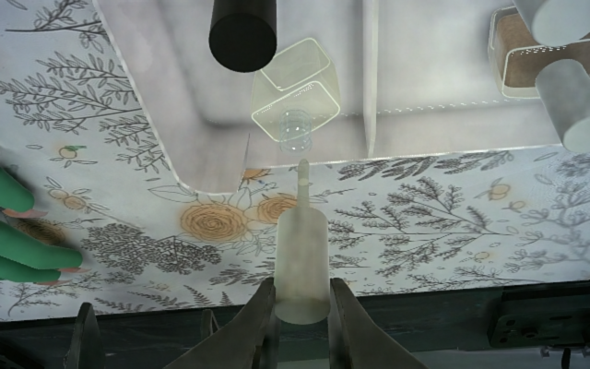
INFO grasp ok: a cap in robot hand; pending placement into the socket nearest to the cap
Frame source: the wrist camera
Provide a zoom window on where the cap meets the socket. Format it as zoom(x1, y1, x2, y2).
zoom(240, 110, 360, 230)
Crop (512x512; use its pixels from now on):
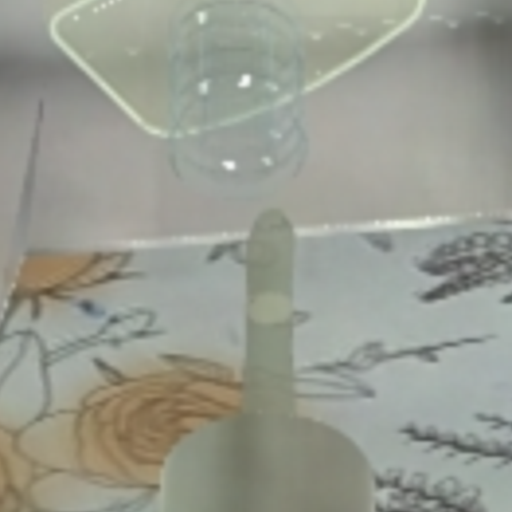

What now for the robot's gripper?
Tilt the cap's rear end 3.7° to the far side, pivoting on its leading end. Move the cap 0.0027 m left and 0.0027 m to the near side. Then guide it straight in.
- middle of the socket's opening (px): [237, 159]
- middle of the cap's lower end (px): [270, 217]
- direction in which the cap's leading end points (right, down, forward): [0.02, -0.73, 0.68]
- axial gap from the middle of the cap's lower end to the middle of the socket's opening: 0.0040 m
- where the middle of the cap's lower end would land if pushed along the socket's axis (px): [270, 181]
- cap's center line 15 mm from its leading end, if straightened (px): [273, 364]
